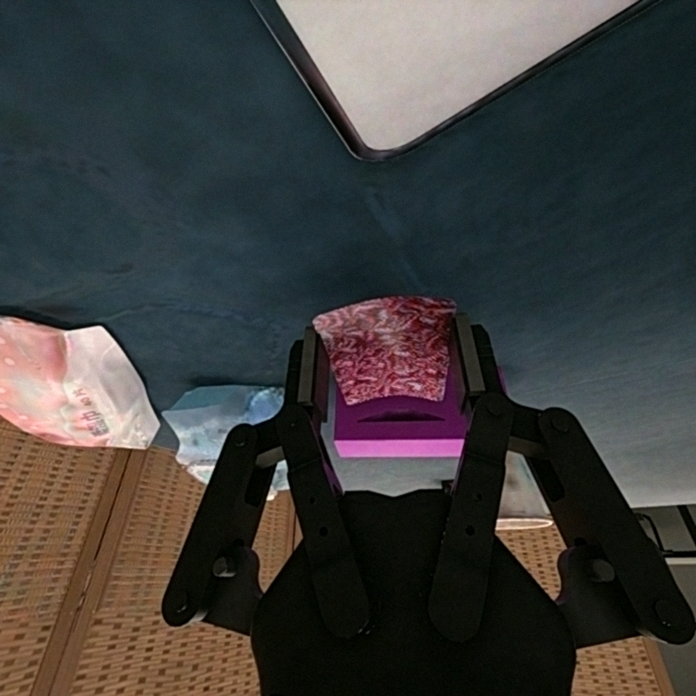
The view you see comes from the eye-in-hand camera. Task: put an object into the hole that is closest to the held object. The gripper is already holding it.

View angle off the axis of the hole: 22.1°
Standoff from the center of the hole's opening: 31 mm
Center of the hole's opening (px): x=400, y=415
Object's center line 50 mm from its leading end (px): x=388, y=354
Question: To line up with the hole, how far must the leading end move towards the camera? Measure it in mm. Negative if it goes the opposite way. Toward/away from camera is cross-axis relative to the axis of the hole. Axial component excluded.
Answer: -3
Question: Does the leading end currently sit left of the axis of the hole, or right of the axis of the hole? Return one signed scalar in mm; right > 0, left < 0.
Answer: -4
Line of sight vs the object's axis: 24.7°
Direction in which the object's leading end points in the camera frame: [0.16, 0.54, 0.82]
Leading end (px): x=394, y=399
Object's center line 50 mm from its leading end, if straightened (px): x=395, y=354
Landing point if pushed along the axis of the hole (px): x=393, y=418
